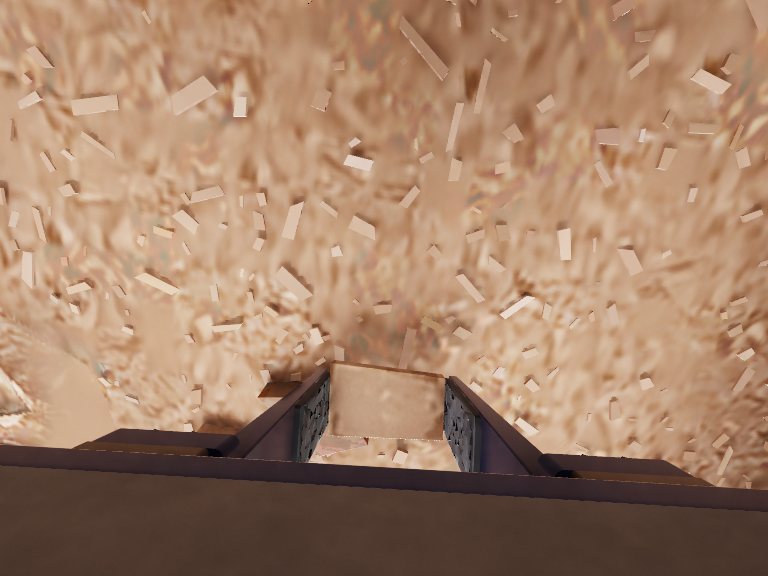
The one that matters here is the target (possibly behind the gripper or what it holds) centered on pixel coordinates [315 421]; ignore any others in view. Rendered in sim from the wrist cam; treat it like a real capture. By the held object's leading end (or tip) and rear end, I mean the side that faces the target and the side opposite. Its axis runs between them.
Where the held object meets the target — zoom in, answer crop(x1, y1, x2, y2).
crop(100, 106, 570, 576)
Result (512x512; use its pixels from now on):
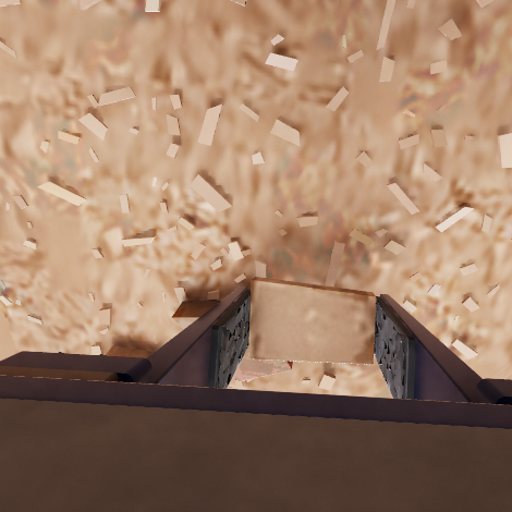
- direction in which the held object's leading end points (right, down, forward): [0.02, 0.07, 1.00]
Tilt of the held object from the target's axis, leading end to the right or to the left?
right
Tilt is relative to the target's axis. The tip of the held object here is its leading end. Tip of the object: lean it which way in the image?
Left
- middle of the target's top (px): [235, 343]
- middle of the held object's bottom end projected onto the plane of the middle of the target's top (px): [312, 308]
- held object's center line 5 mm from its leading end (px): [312, 319]
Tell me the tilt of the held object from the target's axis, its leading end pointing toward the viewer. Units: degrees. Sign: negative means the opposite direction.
-20.8
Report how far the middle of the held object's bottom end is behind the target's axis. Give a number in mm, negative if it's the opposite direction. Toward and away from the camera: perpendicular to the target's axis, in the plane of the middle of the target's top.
-29.4
